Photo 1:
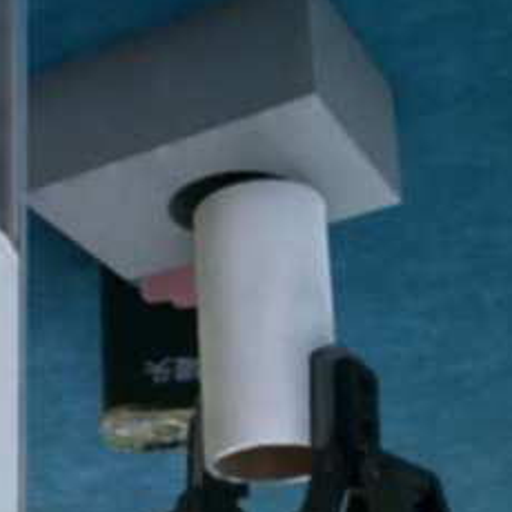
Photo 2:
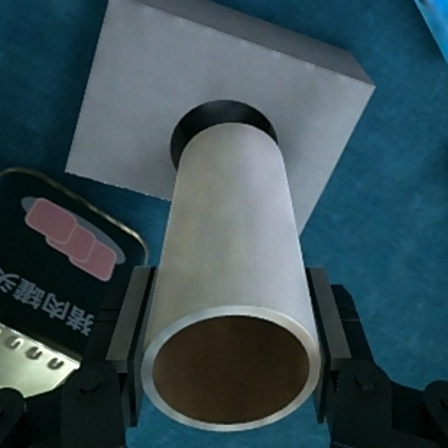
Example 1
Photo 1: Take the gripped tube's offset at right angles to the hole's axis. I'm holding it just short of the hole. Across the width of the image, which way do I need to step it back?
To the left.
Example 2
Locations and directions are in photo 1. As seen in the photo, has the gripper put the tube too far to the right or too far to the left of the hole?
It has put it too far to the right.
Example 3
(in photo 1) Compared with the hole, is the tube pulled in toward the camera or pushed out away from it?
Pushed out
